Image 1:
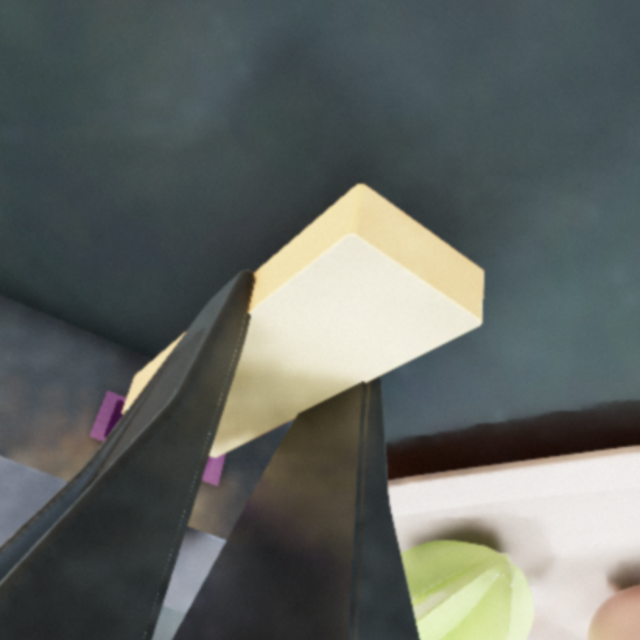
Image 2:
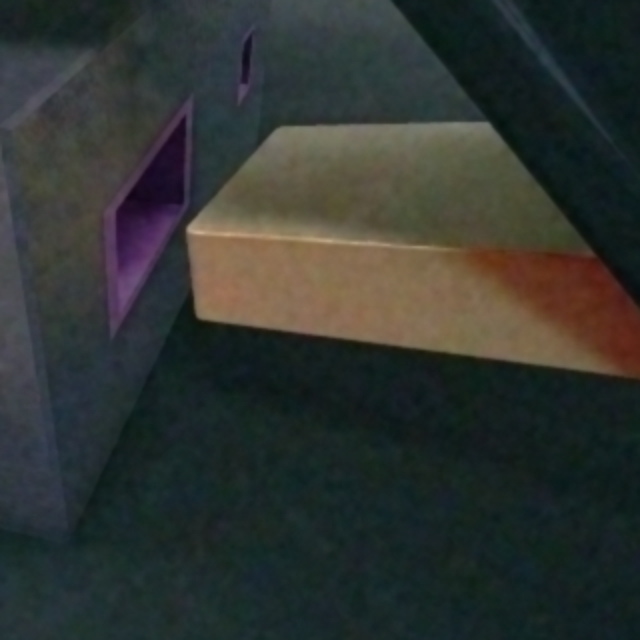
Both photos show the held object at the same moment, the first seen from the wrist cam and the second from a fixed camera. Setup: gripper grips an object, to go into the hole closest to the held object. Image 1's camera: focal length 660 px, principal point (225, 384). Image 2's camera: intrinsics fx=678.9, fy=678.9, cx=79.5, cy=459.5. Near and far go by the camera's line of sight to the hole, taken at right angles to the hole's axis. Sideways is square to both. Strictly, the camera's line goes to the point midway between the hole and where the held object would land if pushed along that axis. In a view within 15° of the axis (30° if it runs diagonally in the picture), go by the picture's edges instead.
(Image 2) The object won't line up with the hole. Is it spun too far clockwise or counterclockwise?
It's spun 2° too far counterclockwise.
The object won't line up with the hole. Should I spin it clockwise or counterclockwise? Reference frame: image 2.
Spin it 2° clockwise.
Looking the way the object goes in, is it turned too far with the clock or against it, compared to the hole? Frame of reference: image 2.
Against it
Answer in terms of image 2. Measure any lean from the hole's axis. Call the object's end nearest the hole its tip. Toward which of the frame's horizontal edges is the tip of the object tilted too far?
Toward the bottom edge
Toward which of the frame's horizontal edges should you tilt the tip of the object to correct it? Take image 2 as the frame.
Toward the top edge
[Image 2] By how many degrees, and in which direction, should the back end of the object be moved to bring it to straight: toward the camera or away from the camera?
13°, away from the camera
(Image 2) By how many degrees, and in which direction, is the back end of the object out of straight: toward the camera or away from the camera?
13°, toward the camera
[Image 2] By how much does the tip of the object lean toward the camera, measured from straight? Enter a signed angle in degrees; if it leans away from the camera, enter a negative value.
-13°
